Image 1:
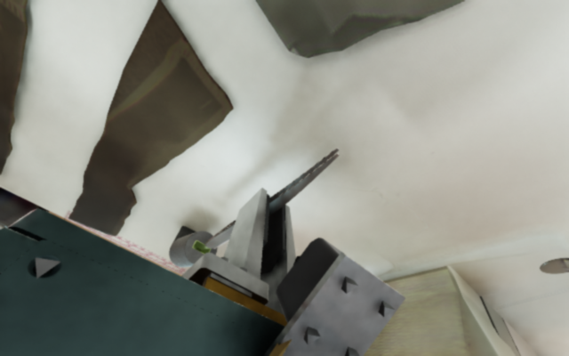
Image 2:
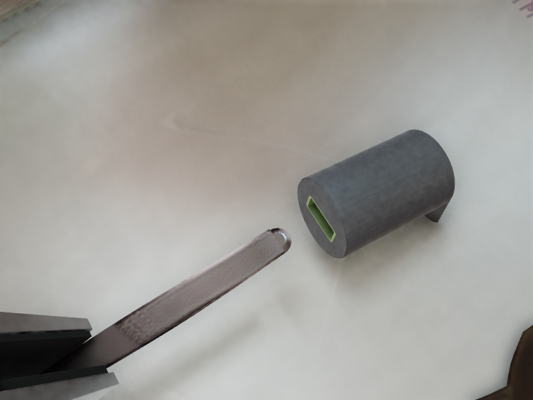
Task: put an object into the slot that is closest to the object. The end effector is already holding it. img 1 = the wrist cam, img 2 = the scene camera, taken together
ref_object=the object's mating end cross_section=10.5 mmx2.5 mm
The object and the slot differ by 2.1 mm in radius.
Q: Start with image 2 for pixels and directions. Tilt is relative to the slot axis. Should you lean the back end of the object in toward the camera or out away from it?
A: toward

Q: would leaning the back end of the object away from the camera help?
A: no

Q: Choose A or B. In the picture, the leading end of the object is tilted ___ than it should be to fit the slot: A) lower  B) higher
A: B

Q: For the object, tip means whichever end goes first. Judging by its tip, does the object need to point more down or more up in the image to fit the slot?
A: down

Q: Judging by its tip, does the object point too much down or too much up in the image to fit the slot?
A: up
